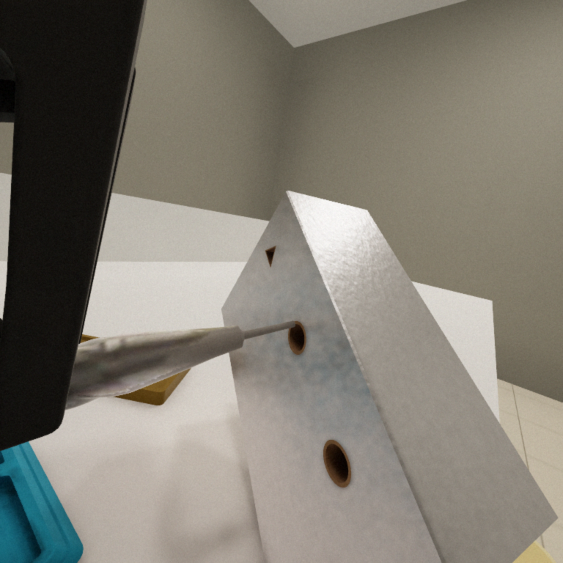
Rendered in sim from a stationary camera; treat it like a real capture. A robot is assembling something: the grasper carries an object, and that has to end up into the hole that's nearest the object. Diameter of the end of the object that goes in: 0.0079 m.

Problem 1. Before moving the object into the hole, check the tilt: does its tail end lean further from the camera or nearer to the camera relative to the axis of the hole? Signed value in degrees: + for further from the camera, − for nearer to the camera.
5
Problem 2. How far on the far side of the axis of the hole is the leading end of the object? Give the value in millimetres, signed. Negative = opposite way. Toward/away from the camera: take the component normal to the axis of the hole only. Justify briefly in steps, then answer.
Leading end at (293,323), hole at (296,337)
Gap along the axis ≈ 2.2 mm
Pushed straight in, it lands at (299,323)
Its miss has a component of 3.7 px nearer to the camera
Scale that way ≈ 1.75 px/mm
Offset = 3.7 / 1.75 = 2.1 mm
Answer: -2.1
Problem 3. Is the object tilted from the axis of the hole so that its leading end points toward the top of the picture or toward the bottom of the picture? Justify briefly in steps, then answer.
Leading end at (293,323)
50 mm back along its center line: (106,366)
If it were straight, that would be at (104,329)
The difference has a component of 38.3 px toward the bottom of the picture
At about 4.53 px/mm, that's 38.3 / 4.53 = 8.5 mm
Its tail end leans asin(8.5 / 50) = 10° that way, so its leading end points toward the top of the picture
Answer: up
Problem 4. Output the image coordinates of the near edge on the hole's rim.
(304,337)
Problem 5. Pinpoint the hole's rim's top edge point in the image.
(296,323)
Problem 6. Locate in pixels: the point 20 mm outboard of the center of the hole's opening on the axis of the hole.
(237,341)
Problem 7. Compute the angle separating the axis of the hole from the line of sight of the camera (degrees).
57°
